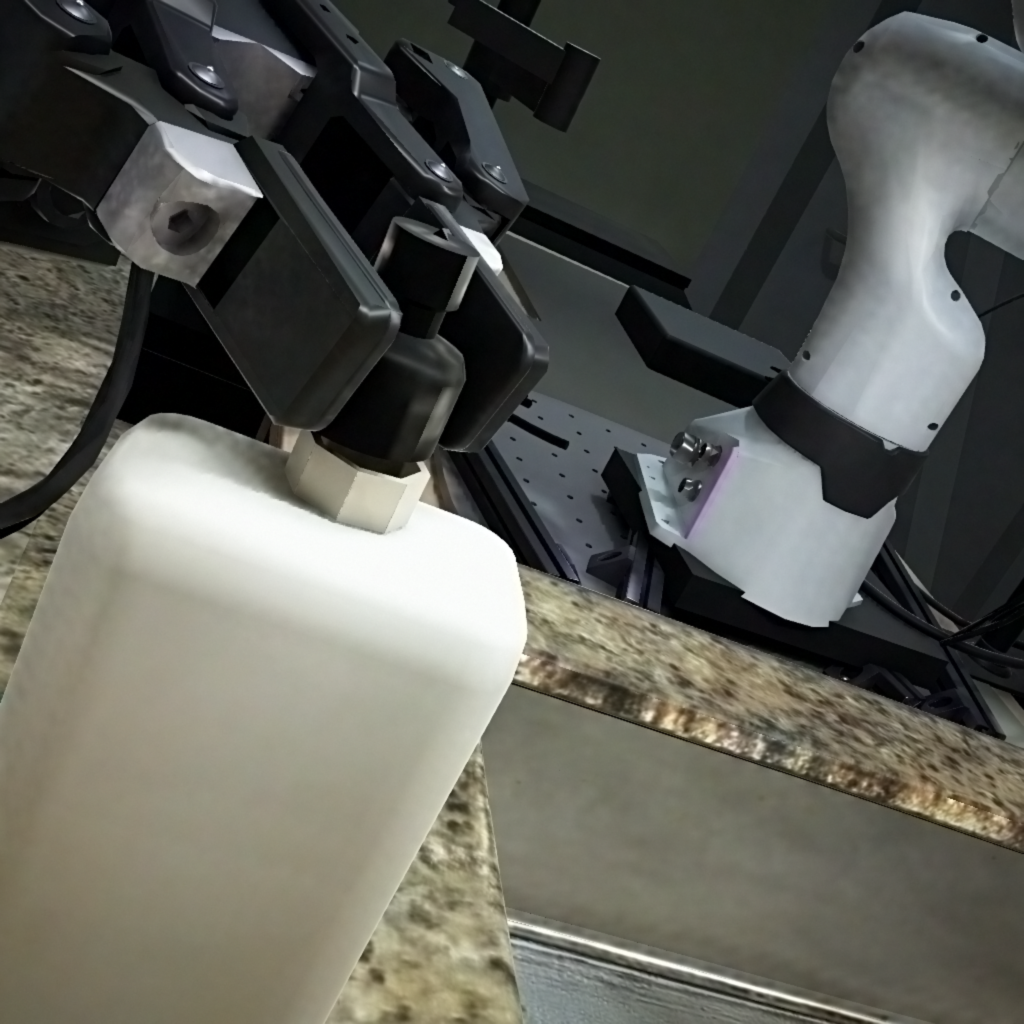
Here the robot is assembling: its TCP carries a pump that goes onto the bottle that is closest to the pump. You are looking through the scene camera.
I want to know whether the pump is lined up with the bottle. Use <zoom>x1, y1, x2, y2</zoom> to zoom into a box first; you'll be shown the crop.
<zoom>150, 130, 600, 580</zoom>
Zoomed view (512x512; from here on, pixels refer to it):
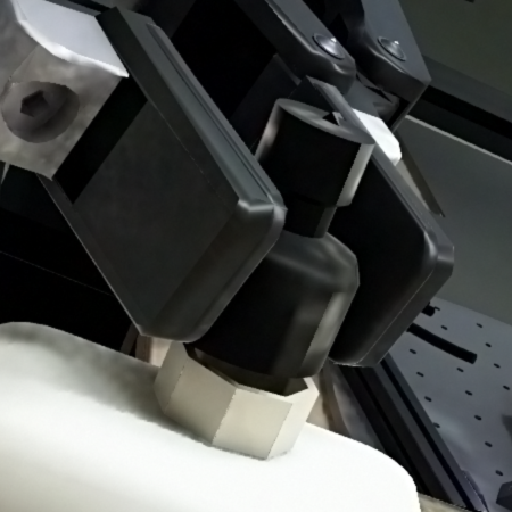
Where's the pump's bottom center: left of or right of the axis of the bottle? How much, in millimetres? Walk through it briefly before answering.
Bottom at (237, 337), bottle at (248, 361)
Gap along the axis ≈ 1.8 mm
Pushed straight on, it lands at (231, 349)
Its miss has a component of 20.3 px left
Scale that way ≈ 7.8 px/mm
Offset = 20.3 / 7.8 = 2.6 mm
Final answer: Left, 2.6 mm
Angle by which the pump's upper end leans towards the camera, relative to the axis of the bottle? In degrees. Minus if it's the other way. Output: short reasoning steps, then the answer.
Bottom at (237, 337)
30 mm back along its center line: (327, 124)
If it were straight, that would be at (332, 127)
The difference has a component of 0.8 px away from the camera
At about 1.66 px/mm, that's 0.8 / 1.66 = 0.5 mm
Its upper end leans asin(0.5 / 30) = 1° that way, so its bottom points towards the camera
Final answer: -1
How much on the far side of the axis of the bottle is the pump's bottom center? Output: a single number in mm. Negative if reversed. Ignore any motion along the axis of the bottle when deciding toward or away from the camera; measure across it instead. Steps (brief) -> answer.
Bottom at (237, 337), bottle at (248, 361)
Gap along the axis ≈ 1.8 mm
Pushed straight on, it lands at (231, 349)
Its miss has a component of 3.6 px away from the camera
Scale that way ≈ 2.78 px/mm
Offset = 3.6 / 2.78 = 1.3 mm
Final answer: +1.3
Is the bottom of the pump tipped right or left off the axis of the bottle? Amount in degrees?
Right, 1 degree
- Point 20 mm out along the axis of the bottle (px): (311, 224)
